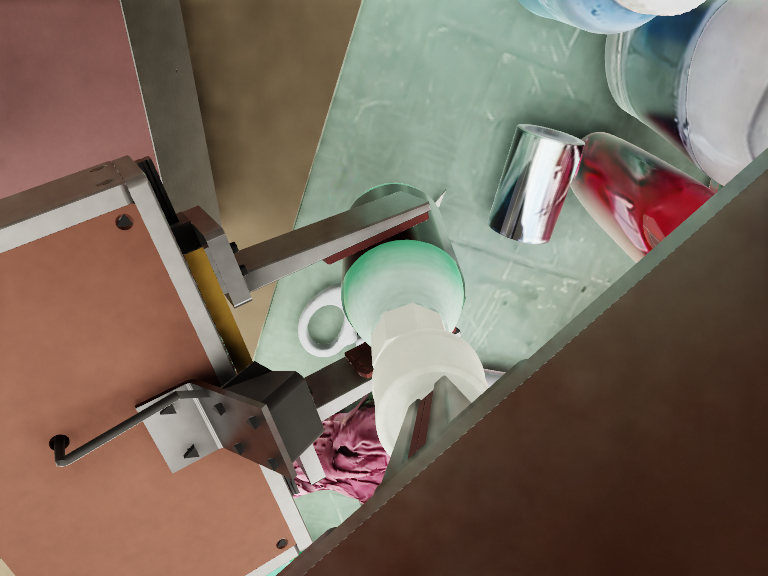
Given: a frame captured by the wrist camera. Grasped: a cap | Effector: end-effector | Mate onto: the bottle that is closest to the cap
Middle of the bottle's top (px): [414, 366]
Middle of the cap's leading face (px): [427, 379]
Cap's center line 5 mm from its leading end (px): [429, 386]
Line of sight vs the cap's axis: 23 degrees
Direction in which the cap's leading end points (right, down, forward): [-0.02, -0.24, 0.97]
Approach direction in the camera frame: [-0.04, -0.46, 0.89]
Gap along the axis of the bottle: 15.7 mm
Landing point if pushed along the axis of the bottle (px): [421, 349]

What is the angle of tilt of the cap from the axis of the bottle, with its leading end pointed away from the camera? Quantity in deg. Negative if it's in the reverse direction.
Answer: 13

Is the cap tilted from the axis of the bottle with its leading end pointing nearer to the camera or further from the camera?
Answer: Further

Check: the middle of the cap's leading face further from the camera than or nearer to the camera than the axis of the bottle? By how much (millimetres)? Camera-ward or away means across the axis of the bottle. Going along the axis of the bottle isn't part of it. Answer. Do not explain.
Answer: Nearer, 5.7 mm
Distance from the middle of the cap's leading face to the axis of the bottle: 6.5 mm
